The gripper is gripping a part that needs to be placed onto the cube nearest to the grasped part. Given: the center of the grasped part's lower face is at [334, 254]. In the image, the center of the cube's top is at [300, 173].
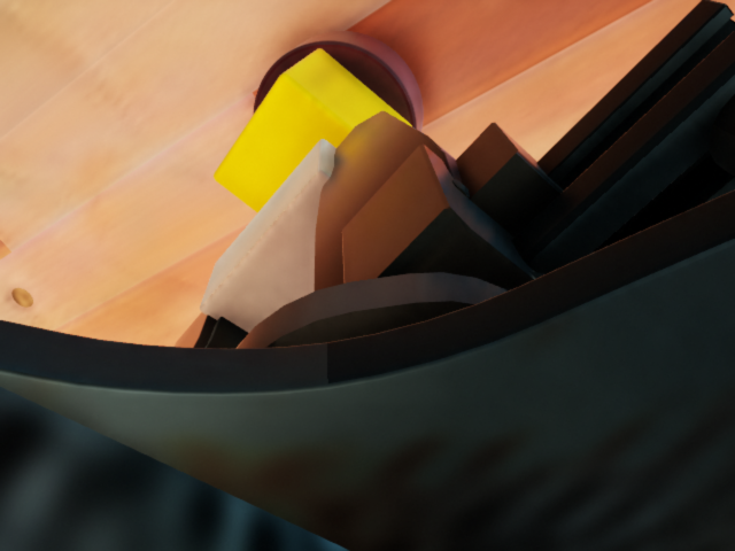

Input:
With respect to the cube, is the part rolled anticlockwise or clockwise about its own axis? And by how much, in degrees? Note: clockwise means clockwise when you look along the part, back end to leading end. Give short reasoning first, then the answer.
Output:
Across its leading end, its midline runs from [265, 203] to [397, 300]
Matched to the cube, that would run from [262, 207] to [400, 297]
So it's rolled about 3° clockwise
=> 3 degrees clockwise
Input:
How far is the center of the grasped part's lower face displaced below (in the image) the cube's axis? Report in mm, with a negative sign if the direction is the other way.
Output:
3.6
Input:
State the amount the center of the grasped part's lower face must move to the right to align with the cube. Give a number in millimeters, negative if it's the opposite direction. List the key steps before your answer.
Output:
Leading end at [334, 254], cube at [300, 173]
Gap along the axis ≈ 25.7 mm
Pushed straight on, it lands at [364, 194]
Its miss has a component of 63.2 px to the right
Scale that way ≈ 4.84 px/mm
Offset = 63.2 / 4.84 = 13.1 mm
=> -13.1
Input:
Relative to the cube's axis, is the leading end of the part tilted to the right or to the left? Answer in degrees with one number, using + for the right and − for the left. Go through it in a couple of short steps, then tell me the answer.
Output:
Leading end at [334, 254]
10 mm back along its center line: [334, 285]
If it were straight, that would be at [319, 285]
The difference has a component of 14.9 px to the right
At about 6.46 px/mm, that's 14.9 / 6.46 = 2.3 mm
Its back end leans asin(2.3 / 10) = 13° that way, so its leading end points to the left
=> -13
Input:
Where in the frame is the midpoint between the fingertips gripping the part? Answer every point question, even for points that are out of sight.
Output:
[322, 252]
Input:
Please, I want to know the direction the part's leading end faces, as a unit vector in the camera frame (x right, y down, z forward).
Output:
[-0.05, -0.50, 0.87]
